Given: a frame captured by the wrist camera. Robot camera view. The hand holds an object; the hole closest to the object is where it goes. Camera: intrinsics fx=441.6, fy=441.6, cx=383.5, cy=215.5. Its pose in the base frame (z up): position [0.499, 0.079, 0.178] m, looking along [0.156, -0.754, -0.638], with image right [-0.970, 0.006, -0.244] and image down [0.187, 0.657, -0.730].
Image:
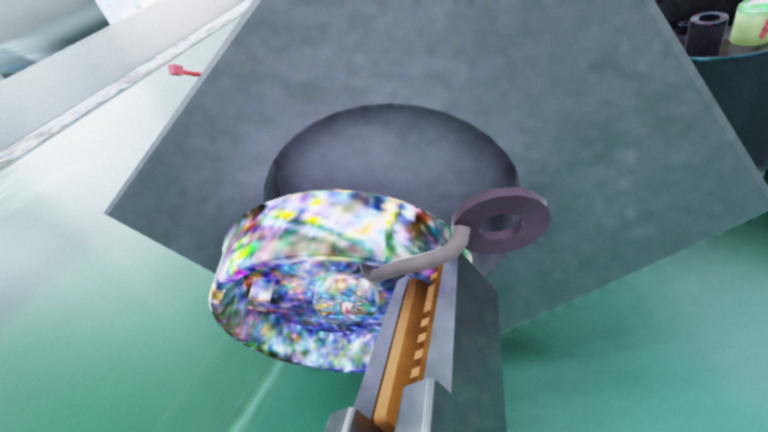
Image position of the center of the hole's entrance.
[392, 221]

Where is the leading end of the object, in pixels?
[349, 266]

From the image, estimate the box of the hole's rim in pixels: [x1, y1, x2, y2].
[262, 104, 524, 300]

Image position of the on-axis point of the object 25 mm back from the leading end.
[341, 343]

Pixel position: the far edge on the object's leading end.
[347, 318]

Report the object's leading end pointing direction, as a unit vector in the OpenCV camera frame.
[0.05, -0.77, 0.63]

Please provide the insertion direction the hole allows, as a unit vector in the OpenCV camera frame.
[0.05, -0.67, 0.74]

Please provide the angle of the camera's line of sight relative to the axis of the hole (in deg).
43°

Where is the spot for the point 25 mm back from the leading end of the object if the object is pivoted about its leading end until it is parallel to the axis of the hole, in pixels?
[339, 336]

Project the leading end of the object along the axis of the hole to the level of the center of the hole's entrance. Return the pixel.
[352, 251]

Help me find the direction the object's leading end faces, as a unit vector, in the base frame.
[-0.09, -0.98, 0.15]

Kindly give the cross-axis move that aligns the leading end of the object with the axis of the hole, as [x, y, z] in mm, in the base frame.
[-15.6, 0.9, 10.1]

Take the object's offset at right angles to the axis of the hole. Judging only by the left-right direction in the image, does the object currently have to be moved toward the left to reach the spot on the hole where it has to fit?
No

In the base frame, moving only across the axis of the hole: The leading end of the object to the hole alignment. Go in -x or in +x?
-x

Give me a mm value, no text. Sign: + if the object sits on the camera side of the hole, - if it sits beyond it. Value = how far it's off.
-14.8

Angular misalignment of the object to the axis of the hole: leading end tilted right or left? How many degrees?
Left, 1°

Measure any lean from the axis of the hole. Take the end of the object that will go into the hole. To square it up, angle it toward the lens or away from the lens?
Away from the lens

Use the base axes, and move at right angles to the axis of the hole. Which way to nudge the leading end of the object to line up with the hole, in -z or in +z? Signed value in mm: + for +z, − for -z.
10.1
